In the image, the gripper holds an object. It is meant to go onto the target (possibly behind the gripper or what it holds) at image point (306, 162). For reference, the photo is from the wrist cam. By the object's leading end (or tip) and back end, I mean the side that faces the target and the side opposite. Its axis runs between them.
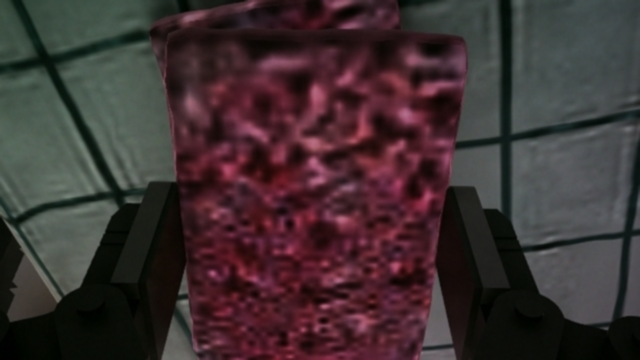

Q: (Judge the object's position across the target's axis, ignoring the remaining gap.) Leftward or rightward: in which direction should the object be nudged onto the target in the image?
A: Leftward
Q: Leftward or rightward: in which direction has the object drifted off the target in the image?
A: Rightward
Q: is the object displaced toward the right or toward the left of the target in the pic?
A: toward the right
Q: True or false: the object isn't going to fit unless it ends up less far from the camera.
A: False
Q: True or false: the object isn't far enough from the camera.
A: True
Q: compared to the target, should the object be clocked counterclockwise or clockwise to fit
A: counterclockwise
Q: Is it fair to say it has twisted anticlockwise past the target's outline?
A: No
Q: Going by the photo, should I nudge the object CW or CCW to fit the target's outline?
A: Nudge it 12° CCW.
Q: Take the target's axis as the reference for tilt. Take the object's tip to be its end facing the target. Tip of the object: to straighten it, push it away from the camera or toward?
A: Toward
